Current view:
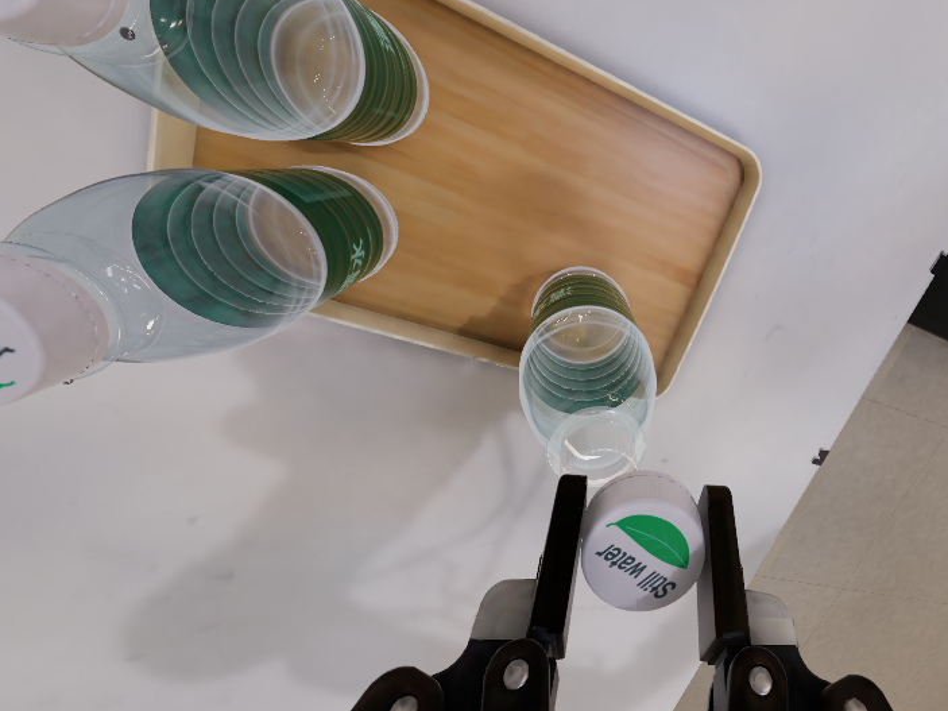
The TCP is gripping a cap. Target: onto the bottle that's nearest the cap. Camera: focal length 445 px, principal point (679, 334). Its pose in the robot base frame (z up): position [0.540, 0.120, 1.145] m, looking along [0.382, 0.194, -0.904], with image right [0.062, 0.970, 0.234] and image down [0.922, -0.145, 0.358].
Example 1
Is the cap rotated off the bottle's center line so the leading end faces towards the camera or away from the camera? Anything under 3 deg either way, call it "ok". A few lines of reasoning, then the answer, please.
If it were straight, the cap would be seen about 45° from end-on
It's seen about 32° from end-on
Its back end leans 45 - 32 = 13° towards the camera, so its leading end points away from the camera
Answer: away

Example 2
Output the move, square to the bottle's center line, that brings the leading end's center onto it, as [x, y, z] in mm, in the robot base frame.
[-2.3, -10.2, 0.0]

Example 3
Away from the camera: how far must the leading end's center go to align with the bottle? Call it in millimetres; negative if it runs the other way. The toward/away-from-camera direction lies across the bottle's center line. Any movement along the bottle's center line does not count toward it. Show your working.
Leading end at (642, 523), bottle at (600, 481)
Gap along the axis ≈ 18.8 mm
Pushed straight on, it lands at (633, 480)
Its miss has a component of 6.1 px away from the camera
Scale that way ≈ 2.51 px/mm
Offset = 6.1 / 2.51 = 2.4 mm
Answer: -2.4

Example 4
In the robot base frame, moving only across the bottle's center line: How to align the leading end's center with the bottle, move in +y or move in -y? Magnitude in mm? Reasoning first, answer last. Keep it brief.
Move right ≈ -10.1 mm, along [-0.01, 1.00, 0.00]
Move away from the camera ≈ -2.4 mm, along [1.00, 0.01, 0.00]
y: -10.1 × 1.0 + -2.4 × 0.01 = -10.1 mm
Answer: -y, 10.1 mm

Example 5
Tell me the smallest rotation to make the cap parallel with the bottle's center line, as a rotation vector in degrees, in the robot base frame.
[-6, 13, 0]

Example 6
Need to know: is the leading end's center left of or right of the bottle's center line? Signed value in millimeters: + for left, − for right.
-10.1

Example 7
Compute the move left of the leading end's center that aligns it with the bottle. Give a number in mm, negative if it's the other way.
10.1

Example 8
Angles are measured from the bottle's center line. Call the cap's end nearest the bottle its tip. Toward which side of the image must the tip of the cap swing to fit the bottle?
Left

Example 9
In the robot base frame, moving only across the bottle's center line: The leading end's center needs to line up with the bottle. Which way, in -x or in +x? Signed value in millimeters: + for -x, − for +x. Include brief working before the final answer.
Move right ≈ -10.1 mm, along [-0.01, 1.00, 0.00]
Move away from the camera ≈ -2.4 mm, along [1.00, 0.01, 0.00]
x: -10.1 × -0.01 + -2.4 × 1.0 = -2.3 mm
Answer: 2.3

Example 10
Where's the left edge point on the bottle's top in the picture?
(559, 490)

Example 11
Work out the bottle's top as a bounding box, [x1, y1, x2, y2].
[559, 447, 640, 513]

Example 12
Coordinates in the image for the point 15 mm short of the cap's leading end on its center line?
(644, 557)

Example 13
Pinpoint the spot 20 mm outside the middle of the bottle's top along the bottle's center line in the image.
(606, 528)

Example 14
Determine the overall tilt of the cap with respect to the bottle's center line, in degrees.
14 deg
